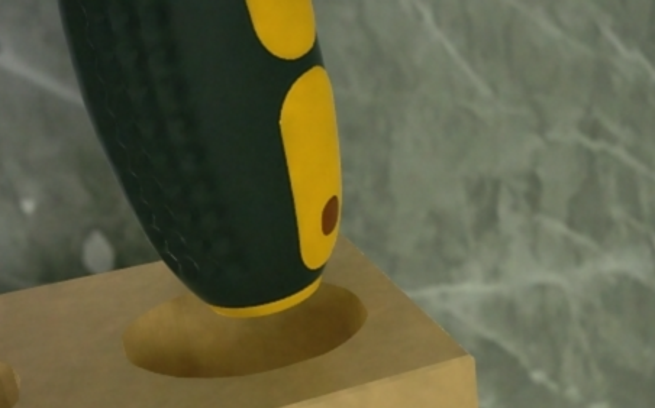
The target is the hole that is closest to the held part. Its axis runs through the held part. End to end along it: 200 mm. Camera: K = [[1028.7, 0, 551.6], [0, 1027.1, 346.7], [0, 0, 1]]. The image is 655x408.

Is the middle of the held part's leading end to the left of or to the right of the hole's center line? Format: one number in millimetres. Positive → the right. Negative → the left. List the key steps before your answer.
Leading end at (266, 291), hole at (246, 323)
Gap along the axis ≈ 3.9 mm
Pushed straight in, it lands at (270, 314)
Its miss has a component of 25.1 px to the right
Scale that way ≈ 6.65 px/mm
Offset = 25.1 / 6.65 = 3.8 mm
Final answer: 3.8

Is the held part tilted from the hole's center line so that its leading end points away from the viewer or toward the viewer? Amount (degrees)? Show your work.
If it were straight, the held part would be seen about 67° from end-on
It's seen about 61° from end-on
Its rear end leans 67 - 61 = 6° toward the viewer, so its leading end points away from the viewer
Final answer: 6° away

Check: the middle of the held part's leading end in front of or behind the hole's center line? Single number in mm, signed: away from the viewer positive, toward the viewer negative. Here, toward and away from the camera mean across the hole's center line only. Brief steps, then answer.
Leading end at (266, 291), hole at (246, 323)
Gap along the axis ≈ 3.9 mm
Pushed straight in, it lands at (270, 314)
Its miss has a component of 5.8 px away from the viewer
Scale that way ≈ 2.69 px/mm
Offset = 5.8 / 2.69 = 2.2 mm
Final answer: 2.2

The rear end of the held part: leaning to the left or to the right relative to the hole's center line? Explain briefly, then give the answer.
Leading end at (266, 291)
30 mm back along its center line: (214, 108)
If it were straight, that would be at (232, 100)
The difference has a component of 19.0 px to the left
At about 7.4 px/mm, that's 19.0 / 7.4 = 2.6 mm
Its rear end leans asin(2.6 / 30) = 5° that way, so its leading end points to the right
Final answer: Left
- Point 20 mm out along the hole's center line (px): (223, 201)
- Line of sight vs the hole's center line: 65°
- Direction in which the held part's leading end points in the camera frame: [0.08, 0.82, 0.56]
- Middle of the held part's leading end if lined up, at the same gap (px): (242, 301)
